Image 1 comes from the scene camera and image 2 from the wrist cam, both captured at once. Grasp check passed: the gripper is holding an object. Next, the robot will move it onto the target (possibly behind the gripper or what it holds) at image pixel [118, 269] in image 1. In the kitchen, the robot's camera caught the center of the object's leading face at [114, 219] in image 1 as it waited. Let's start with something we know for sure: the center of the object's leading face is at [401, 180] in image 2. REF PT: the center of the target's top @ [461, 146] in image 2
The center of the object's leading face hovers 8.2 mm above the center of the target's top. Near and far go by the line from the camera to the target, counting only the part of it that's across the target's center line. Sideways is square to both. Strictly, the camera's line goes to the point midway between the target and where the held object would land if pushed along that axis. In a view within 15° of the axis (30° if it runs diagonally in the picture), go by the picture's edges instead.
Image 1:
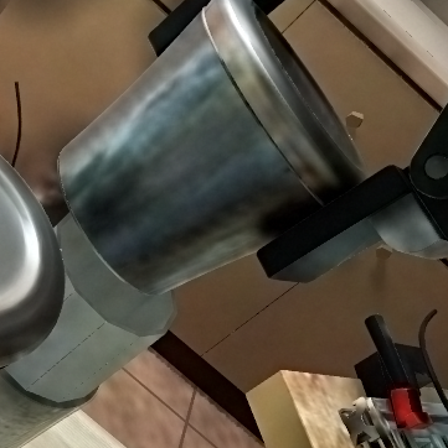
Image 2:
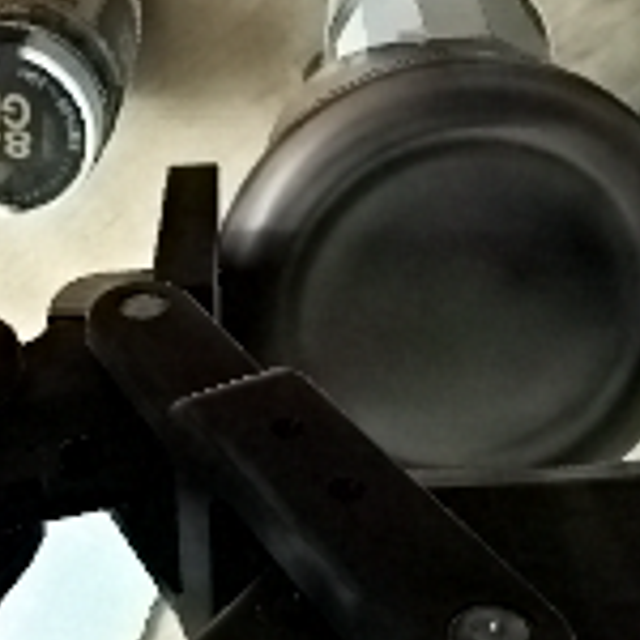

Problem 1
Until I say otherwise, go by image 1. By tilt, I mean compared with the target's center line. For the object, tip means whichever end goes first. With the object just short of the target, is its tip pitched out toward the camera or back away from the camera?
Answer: Out toward the camera
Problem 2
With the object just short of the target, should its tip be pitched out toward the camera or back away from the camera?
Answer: Back away from the camera
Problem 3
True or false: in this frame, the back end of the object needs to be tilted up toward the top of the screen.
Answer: True
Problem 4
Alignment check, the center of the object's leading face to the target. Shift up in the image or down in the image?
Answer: Down
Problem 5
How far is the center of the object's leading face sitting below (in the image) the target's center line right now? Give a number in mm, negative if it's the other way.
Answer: -11.0
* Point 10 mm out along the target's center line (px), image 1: [141, 249]
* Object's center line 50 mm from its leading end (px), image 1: [270, 116]
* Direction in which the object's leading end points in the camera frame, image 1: [-0.76, 0.51, 0.41]
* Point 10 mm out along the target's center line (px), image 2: [469, 173]
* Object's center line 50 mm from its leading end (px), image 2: [456, 287]
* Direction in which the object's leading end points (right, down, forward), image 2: [-0.01, -0.32, 0.95]
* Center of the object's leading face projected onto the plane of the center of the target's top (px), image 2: [398, 158]
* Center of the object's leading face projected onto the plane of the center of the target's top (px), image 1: [96, 236]
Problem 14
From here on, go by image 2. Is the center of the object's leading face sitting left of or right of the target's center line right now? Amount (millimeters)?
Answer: Left, 11.5 mm
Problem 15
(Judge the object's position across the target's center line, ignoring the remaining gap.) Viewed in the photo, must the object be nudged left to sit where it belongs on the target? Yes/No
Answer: No
